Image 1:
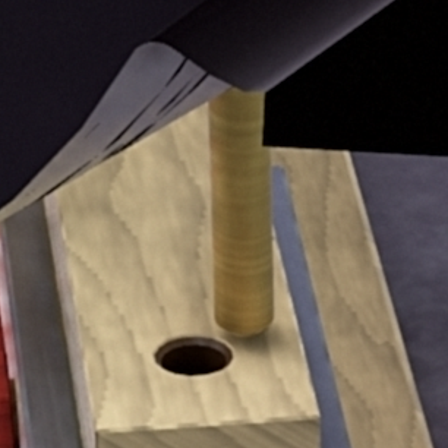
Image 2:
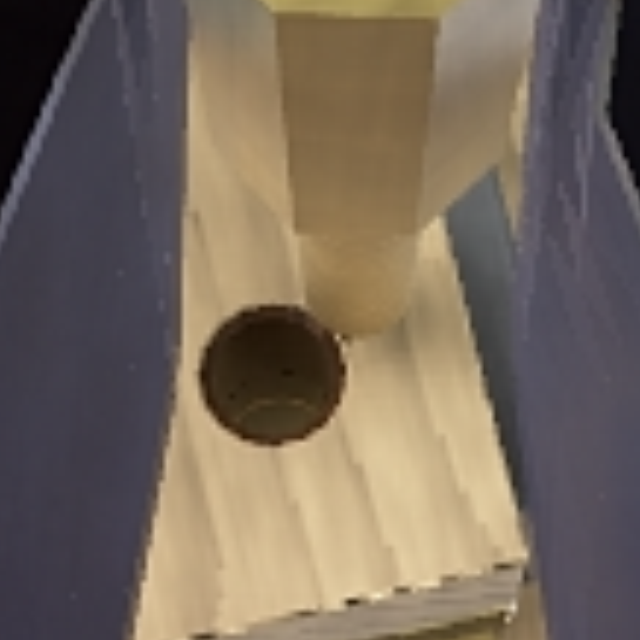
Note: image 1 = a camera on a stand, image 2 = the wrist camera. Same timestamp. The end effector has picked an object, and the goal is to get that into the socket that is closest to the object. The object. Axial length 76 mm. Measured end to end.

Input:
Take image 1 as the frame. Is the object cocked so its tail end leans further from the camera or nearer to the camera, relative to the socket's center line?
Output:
nearer

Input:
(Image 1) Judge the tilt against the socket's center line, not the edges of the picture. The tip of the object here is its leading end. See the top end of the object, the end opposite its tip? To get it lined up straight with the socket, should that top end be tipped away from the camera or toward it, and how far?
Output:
Away from the camera, 5.9 degrees.

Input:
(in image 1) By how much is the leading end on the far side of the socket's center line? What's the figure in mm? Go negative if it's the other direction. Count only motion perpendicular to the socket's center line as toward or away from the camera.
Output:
4.0

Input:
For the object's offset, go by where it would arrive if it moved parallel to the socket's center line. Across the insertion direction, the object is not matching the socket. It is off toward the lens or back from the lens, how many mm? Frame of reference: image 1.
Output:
Back from the lens, 4.0 mm.

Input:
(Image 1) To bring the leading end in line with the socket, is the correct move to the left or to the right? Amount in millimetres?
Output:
left, 5.0 mm

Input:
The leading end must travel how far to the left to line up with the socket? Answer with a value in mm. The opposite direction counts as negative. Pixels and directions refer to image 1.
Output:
5.0
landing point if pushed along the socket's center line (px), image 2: [357, 290]

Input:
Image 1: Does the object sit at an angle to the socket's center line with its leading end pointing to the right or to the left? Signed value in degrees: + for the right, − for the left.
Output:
0.8
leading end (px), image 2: [357, 286]
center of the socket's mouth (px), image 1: [193, 354]
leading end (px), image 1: [244, 327]
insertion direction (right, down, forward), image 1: [0.05, 0.85, 0.52]
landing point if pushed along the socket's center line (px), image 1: [244, 333]
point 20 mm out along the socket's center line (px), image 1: [191, 177]
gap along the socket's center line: 0.8 mm
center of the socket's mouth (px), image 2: [272, 373]
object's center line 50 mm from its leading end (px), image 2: [361, 46]
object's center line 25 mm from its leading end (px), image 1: [239, 118]
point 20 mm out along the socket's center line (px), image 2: [262, 265]
